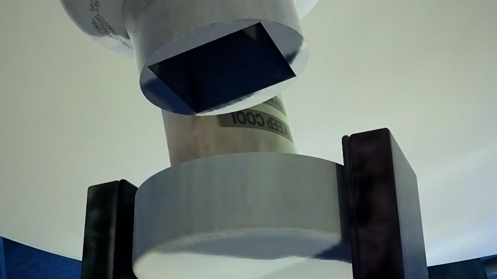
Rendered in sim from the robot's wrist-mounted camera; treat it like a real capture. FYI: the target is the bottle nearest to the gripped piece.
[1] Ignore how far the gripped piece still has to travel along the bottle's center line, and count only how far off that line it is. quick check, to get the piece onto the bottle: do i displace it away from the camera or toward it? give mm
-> toward the camera, 1.7 mm
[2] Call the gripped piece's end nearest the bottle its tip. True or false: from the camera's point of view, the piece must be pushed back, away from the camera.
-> False
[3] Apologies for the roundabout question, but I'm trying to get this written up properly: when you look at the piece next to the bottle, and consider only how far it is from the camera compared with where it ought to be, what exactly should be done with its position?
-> Move it closer to the camera
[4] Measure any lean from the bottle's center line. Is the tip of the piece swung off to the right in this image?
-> Yes.
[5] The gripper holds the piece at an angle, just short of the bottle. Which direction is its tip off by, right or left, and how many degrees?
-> Right, 11.0 degrees
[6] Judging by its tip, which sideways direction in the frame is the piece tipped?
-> Right
